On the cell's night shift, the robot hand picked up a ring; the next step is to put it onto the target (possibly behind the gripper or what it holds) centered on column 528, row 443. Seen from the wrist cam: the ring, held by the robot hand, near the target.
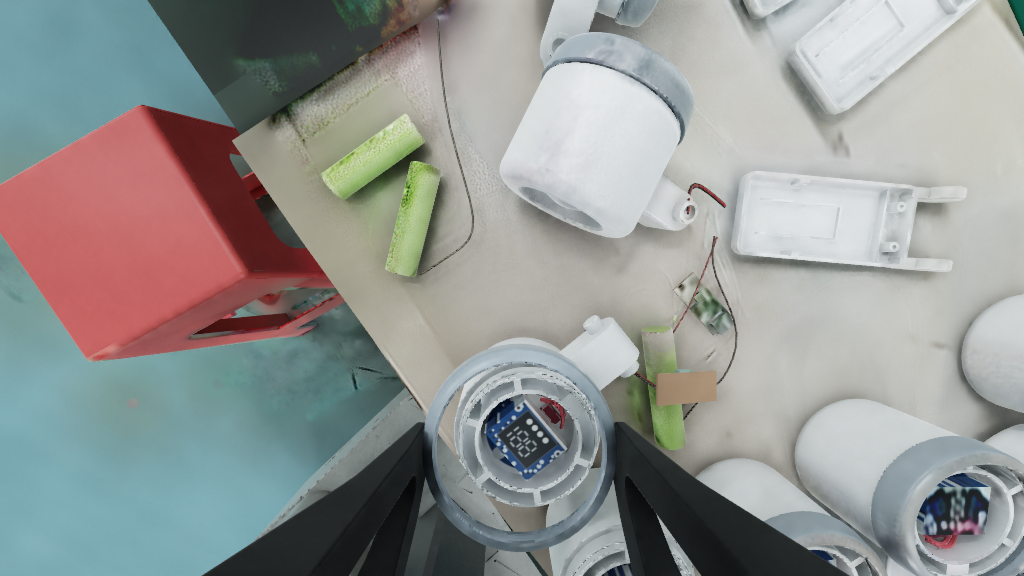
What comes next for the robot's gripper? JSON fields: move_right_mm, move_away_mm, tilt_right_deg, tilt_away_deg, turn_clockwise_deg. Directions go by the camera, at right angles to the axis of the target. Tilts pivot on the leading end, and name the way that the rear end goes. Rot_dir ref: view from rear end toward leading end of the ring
{"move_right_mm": 3.1, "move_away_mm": 11.3, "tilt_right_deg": 0, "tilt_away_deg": 12, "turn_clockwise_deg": 0}
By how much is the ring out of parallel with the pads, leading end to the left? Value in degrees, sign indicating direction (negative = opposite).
0
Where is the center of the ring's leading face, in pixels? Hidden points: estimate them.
(518, 437)
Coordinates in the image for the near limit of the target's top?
(521, 375)
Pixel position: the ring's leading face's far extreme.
(529, 536)
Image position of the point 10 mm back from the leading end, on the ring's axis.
(519, 448)
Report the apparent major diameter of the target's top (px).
139 px
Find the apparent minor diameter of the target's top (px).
131 px
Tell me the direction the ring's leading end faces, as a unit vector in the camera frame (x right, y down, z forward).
[0.01, 0.11, 0.99]
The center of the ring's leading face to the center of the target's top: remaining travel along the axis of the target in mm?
16.3 mm
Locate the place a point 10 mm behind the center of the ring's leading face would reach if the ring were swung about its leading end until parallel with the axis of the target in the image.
(520, 454)
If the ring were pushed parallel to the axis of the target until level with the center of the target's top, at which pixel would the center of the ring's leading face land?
(517, 414)
